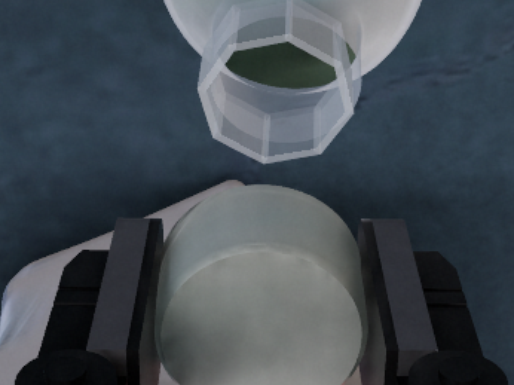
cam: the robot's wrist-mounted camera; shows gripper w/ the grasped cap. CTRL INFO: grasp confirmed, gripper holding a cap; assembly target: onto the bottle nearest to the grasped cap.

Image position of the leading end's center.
(260, 274)
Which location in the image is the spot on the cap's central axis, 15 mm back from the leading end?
(261, 330)
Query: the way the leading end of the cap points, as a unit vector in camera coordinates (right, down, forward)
[-0.04, -0.45, 0.89]
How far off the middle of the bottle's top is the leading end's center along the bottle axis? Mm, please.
26.6 mm
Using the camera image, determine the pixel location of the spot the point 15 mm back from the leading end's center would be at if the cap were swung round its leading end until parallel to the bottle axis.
(256, 344)
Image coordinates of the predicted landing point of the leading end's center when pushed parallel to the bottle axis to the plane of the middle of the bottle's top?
(266, 171)
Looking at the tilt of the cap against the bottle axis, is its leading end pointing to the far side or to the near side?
Far side
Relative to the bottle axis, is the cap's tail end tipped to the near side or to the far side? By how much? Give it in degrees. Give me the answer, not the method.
Near side, 10°
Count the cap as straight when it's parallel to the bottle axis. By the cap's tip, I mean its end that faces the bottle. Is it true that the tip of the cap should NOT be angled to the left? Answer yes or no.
yes
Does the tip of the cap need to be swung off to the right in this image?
Yes.
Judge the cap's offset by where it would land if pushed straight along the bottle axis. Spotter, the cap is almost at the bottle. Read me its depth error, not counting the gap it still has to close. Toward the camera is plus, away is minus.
-14.7 mm
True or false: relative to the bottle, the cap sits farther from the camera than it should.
True
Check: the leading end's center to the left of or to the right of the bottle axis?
Left
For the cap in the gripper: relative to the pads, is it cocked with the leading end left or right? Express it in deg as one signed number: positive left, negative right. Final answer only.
0
